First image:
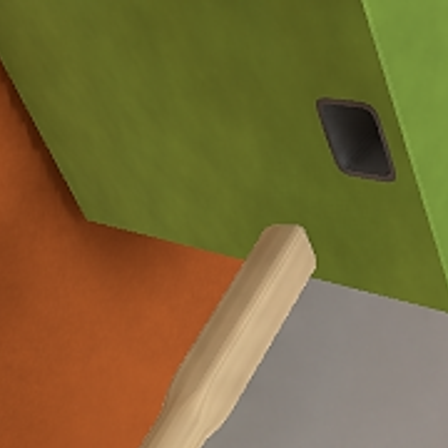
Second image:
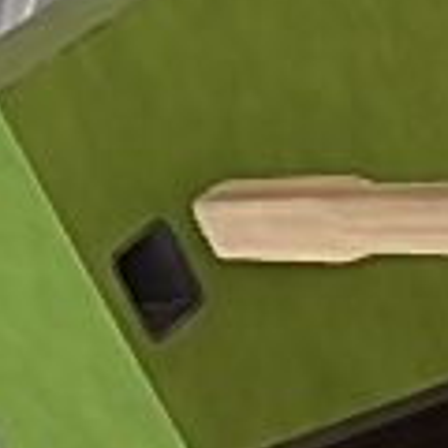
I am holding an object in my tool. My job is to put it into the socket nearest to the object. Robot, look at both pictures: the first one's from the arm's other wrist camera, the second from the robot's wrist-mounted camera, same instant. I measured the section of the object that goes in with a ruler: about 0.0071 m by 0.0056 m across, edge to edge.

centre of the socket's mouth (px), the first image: [355, 140]
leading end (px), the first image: [293, 242]
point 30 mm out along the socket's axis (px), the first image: [196, 295]
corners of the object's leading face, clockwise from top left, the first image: [265, 220], [304, 219], [322, 263], [284, 263]
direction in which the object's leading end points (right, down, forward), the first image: [0.49, -0.77, 0.41]
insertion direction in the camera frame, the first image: [0.69, -0.68, 0.23]
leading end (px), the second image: [220, 219]
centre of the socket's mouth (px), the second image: [158, 280]
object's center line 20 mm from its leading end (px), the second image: [312, 218]
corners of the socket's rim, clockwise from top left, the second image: [112, 261], [161, 221], [202, 298], [155, 339]
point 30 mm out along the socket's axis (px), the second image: [346, 252]
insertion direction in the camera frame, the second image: [-0.77, 0.10, 0.63]
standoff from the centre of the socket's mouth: 14 mm
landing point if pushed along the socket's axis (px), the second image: [141, 233]
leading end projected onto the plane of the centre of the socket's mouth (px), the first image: [361, 175]
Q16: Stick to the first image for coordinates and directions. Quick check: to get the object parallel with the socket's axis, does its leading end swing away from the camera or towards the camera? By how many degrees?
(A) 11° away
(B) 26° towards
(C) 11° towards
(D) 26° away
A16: C
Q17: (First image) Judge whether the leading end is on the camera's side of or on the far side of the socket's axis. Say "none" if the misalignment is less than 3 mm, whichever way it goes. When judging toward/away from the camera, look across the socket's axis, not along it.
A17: far side
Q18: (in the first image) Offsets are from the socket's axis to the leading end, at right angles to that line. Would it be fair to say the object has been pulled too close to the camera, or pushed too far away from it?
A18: pushed
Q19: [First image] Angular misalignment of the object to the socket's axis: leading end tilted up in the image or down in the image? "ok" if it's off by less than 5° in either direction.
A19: up
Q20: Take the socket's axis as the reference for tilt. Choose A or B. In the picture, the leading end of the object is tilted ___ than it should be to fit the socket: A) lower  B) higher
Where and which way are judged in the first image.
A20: B
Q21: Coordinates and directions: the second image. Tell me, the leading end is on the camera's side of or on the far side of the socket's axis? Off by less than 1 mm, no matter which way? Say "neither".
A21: camera's side
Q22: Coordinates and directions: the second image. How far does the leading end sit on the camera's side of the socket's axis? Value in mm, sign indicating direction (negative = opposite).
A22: 1
